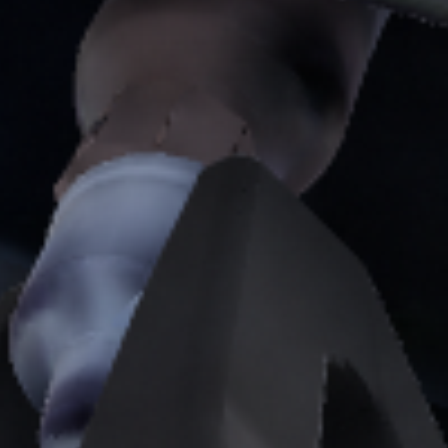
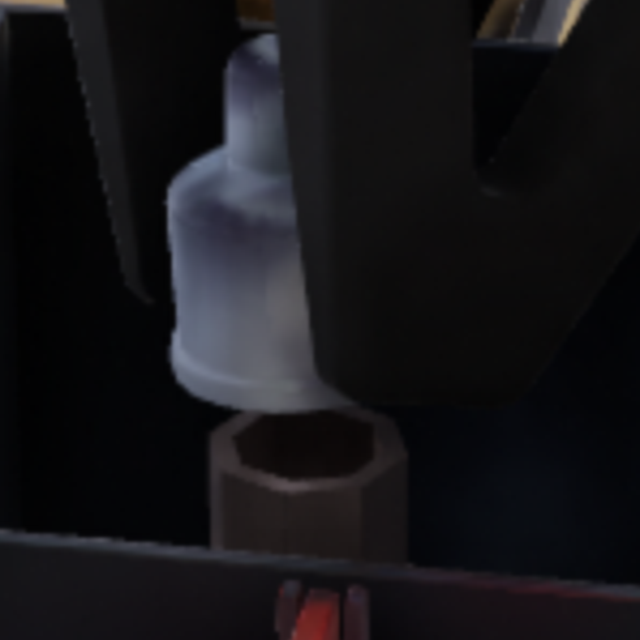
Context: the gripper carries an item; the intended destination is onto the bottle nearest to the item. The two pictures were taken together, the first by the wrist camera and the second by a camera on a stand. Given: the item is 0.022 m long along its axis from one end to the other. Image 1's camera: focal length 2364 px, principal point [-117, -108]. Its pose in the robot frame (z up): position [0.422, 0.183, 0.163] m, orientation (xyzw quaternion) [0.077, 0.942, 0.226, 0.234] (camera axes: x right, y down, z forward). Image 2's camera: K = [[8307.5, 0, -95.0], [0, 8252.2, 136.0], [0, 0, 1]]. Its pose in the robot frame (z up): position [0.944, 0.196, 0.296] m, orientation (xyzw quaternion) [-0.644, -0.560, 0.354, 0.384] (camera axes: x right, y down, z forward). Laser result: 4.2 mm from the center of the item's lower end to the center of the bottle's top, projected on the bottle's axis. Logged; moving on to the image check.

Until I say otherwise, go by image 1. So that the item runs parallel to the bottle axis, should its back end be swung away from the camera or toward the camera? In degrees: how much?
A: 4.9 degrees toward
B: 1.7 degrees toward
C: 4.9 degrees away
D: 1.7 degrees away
C
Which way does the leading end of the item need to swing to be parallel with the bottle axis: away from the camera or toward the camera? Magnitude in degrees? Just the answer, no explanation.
4.9 degrees toward
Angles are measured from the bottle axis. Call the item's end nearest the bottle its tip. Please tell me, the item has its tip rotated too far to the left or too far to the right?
Too far to the left.
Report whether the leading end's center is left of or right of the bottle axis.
Right
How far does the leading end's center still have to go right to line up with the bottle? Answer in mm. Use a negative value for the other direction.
-3.4
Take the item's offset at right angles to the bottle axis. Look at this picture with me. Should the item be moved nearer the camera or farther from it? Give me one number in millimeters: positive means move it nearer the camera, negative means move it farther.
-2.0 mm
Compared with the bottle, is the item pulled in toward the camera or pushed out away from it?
Pulled in
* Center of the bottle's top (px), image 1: [139, 218]
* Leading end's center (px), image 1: [174, 258]
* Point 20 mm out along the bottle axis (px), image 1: [37, 399]
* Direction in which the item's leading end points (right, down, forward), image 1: [0.35, -0.41, 0.84]
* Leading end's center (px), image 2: [301, 358]
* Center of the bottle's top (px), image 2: [307, 444]
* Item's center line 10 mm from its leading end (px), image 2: [291, 217]
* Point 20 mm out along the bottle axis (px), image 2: [306, 168]
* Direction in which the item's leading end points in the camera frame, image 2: [0.09, 0.92, 0.39]
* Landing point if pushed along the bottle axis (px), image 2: [302, 415]
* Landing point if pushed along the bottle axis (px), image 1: [193, 223]
